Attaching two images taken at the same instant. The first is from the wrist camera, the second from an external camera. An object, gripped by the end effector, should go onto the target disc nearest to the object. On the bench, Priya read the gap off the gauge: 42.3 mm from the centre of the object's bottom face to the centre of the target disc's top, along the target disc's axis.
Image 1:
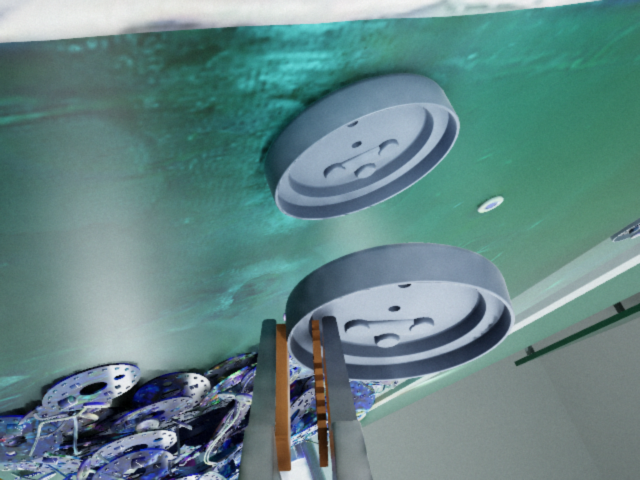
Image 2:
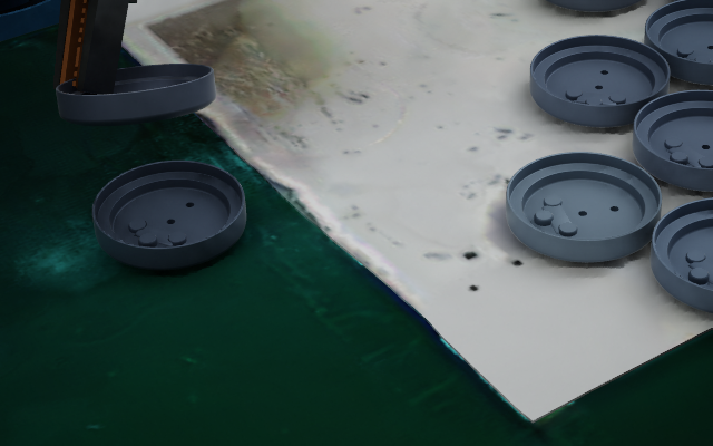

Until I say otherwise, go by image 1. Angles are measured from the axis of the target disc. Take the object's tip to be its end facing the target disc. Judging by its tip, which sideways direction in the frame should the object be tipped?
Left
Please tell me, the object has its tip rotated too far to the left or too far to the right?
Too far to the right.
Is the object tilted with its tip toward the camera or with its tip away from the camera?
It's tilted 17° with its tip away from the camera.
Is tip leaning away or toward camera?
away
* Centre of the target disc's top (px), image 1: (368, 169)
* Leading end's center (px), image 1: (392, 298)
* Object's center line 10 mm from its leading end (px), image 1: (397, 329)
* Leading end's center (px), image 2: (139, 110)
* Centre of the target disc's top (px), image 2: (168, 202)
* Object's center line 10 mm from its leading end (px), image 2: (135, 86)
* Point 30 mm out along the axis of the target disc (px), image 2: (160, 142)
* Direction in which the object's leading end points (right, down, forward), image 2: [0.10, 0.96, 0.26]
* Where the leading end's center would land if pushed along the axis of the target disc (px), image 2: (150, 195)
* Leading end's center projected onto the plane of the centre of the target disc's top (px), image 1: (340, 180)
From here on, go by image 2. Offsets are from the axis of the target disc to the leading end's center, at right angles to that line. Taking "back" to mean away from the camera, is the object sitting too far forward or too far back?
too far back
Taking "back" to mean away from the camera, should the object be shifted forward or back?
forward
